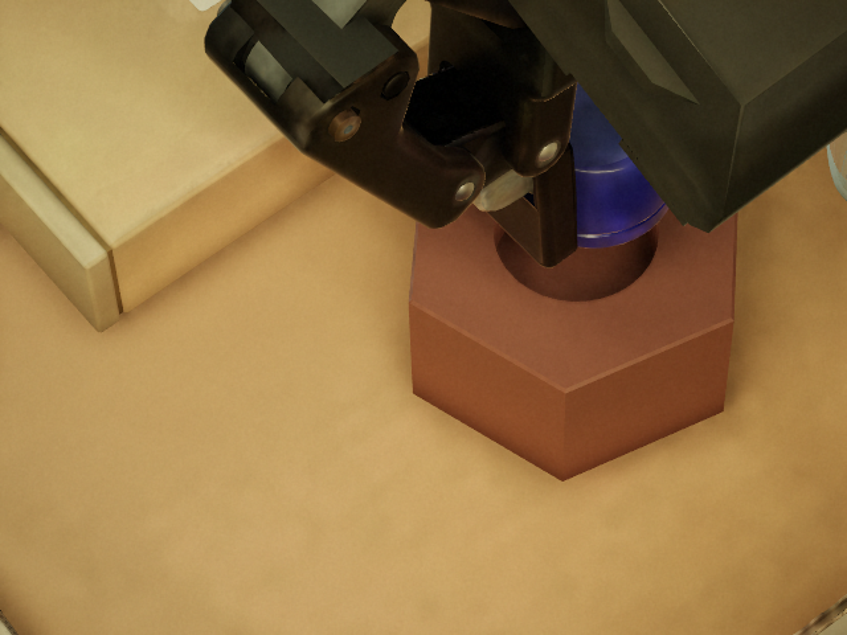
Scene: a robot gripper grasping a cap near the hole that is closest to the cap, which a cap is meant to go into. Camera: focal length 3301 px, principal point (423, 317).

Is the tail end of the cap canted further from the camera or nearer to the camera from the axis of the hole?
Further

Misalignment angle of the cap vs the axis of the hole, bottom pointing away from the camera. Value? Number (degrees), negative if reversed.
-5

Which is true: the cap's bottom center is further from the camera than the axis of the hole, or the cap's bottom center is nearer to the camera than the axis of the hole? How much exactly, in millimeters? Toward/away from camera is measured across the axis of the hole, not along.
Nearer, 4.7 mm
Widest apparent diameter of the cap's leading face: 159 px
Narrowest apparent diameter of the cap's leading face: 125 px
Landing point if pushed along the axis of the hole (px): (593, 252)
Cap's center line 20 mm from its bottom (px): (590, 119)
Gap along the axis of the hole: 22.7 mm
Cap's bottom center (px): (596, 187)
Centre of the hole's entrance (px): (576, 230)

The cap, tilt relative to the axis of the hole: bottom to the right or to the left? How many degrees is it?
Right, 4°

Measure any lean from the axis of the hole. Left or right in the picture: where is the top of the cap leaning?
Left
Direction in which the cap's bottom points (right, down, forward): [0.09, 0.58, 0.81]
